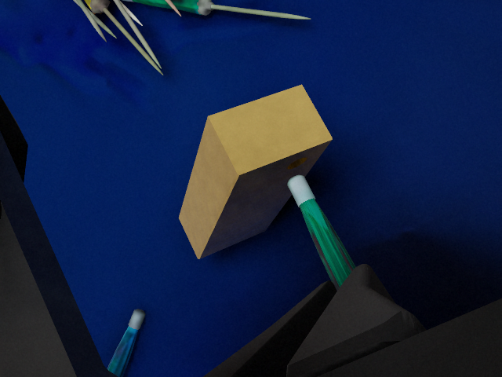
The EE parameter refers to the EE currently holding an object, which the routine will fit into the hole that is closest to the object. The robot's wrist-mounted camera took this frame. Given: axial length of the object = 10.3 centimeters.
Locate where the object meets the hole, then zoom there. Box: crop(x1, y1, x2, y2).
crop(220, 120, 380, 280)
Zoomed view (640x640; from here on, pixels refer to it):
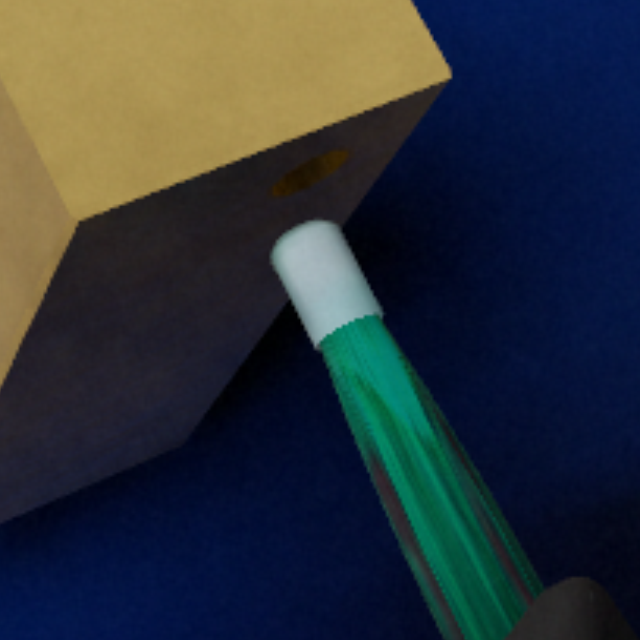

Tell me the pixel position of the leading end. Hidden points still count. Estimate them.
(297, 230)

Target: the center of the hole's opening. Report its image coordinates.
(309, 173)

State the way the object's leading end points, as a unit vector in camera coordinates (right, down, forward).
[-0.42, -0.86, 0.29]

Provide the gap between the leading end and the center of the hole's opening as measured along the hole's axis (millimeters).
5.9 mm

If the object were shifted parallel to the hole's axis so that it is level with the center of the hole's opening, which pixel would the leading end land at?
(260, 160)

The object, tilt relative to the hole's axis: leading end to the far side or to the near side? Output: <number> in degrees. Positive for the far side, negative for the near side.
2

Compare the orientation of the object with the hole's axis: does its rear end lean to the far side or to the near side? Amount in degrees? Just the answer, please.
Near side, 2°

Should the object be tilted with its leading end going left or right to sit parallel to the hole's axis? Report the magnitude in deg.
Left, 1°

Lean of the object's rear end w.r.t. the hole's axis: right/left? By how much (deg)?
Left, 1°

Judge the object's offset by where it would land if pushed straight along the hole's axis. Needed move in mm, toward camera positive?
-9.6 mm

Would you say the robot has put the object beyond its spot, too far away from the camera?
No
